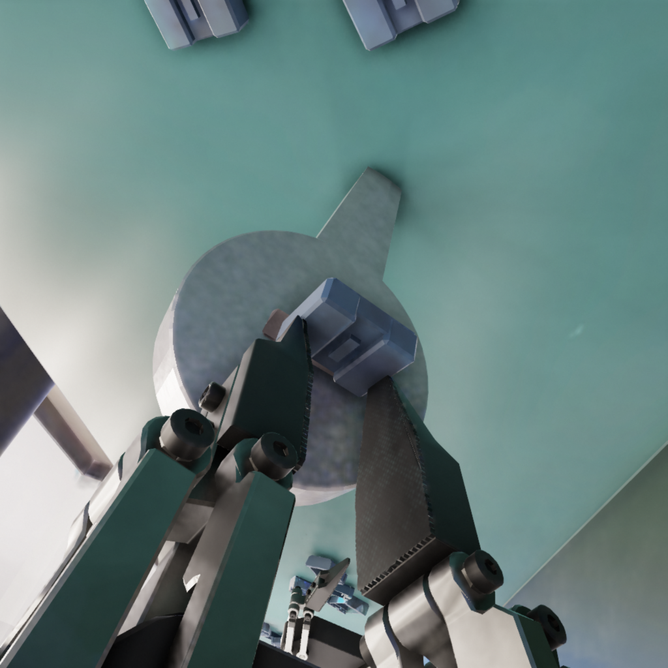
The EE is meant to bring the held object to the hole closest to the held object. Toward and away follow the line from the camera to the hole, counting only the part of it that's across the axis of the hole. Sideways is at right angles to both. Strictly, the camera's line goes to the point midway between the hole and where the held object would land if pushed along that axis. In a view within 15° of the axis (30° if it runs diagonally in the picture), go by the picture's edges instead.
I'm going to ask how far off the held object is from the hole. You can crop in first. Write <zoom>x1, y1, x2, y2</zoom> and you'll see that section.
<zoom>230, 280, 440, 490</zoom>
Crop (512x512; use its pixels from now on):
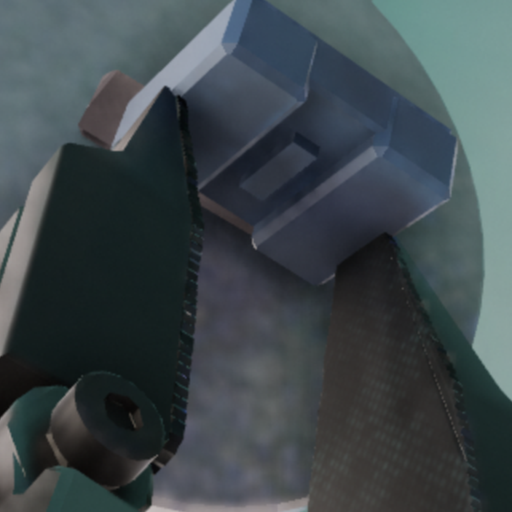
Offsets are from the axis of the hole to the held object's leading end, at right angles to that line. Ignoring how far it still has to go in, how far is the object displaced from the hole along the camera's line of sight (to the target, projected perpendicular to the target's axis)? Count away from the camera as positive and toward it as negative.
-3.4 mm
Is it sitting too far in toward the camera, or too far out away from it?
Too far in toward the camera
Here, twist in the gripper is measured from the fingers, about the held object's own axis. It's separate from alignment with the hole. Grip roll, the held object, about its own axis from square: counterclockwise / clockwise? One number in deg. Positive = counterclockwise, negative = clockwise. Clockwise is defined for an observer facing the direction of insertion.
1
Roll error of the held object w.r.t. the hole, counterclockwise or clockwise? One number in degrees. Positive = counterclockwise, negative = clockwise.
2
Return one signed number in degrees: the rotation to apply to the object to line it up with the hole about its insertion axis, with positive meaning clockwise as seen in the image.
2
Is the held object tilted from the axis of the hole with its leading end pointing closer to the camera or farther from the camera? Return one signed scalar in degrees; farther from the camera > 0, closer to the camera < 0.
-9
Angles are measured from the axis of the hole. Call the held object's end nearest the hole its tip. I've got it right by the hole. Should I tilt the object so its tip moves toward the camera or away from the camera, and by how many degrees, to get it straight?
Tip away from the camera, 9°
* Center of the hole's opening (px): (203,163)
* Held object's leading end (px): (222,196)
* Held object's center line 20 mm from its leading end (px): (329,109)
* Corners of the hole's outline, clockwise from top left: (109,64), (321,193), (297,262), (74,131)
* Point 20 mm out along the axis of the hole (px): (285,84)
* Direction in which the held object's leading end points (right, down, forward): [-0.57, 0.48, 0.67]
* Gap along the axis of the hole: 0.0030 m
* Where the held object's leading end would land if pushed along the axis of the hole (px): (211,206)
